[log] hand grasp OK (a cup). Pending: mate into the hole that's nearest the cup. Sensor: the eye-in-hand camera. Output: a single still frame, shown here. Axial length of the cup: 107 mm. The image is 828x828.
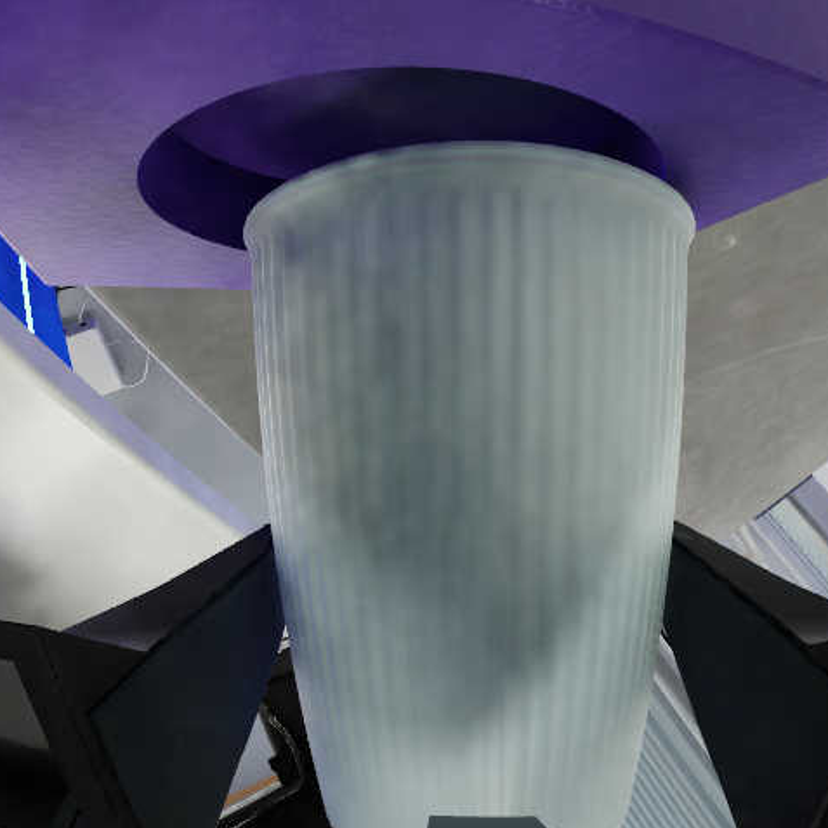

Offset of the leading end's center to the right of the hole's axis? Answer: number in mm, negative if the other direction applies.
12.0
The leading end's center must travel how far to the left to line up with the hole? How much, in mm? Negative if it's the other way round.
12.0
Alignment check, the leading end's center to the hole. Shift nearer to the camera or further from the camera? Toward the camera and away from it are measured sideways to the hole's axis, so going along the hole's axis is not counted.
nearer
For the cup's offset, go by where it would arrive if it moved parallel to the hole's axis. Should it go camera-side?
Yes.
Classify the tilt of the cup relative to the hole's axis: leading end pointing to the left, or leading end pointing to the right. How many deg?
right, 0.8°
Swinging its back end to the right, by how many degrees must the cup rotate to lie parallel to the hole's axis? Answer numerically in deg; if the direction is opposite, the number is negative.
0.8
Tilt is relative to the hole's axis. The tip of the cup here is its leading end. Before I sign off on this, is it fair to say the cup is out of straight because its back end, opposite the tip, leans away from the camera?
No
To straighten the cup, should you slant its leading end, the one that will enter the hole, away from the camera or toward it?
toward
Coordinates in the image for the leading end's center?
[466, 239]
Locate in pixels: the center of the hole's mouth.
[398, 199]
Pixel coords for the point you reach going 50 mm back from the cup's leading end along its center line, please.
[470, 512]
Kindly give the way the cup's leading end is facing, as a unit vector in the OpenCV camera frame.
[-0.02, -0.99, 0.15]
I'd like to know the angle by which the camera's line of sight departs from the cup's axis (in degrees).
70.8°
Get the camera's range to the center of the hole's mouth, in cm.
12.3 cm
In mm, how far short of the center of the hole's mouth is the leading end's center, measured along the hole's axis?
3.7 mm
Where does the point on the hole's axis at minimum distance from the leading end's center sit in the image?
[398, 219]
